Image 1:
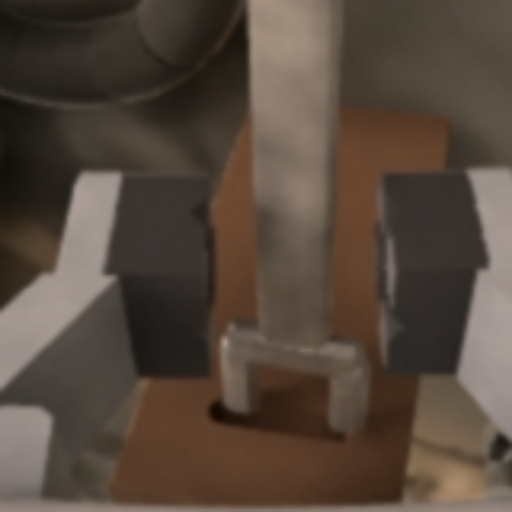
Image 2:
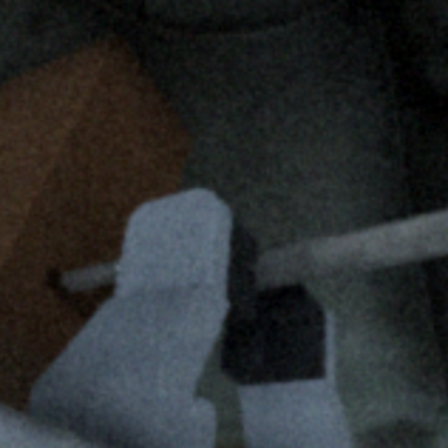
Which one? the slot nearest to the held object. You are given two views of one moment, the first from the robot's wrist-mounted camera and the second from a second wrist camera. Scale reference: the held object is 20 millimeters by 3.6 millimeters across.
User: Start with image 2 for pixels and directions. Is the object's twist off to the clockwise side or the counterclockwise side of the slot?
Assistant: clockwise
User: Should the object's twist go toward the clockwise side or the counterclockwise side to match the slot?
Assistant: counterclockwise
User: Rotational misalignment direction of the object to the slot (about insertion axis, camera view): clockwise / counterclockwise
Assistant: clockwise
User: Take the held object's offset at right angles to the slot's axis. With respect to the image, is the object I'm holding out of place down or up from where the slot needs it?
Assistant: down
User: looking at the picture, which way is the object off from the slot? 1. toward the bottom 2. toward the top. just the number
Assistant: 1
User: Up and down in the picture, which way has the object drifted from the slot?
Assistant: Down
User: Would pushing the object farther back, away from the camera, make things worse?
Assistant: Yes
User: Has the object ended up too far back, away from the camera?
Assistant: Yes
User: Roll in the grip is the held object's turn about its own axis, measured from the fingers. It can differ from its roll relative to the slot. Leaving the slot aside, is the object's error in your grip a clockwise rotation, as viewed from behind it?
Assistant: Yes
